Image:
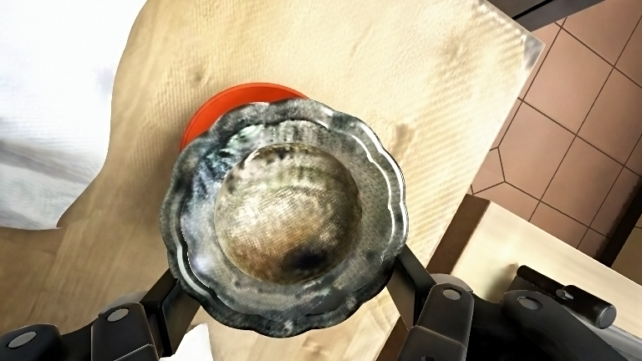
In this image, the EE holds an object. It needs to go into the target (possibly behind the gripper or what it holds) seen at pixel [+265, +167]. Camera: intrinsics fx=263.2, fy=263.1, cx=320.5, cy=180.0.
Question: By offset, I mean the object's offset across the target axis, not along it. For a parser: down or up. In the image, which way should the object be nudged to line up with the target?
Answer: up

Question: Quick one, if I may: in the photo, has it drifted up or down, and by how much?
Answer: Down, 18.4 mm

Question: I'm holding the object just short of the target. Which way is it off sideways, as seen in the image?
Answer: Right.

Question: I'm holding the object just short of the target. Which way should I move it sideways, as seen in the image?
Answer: Left.
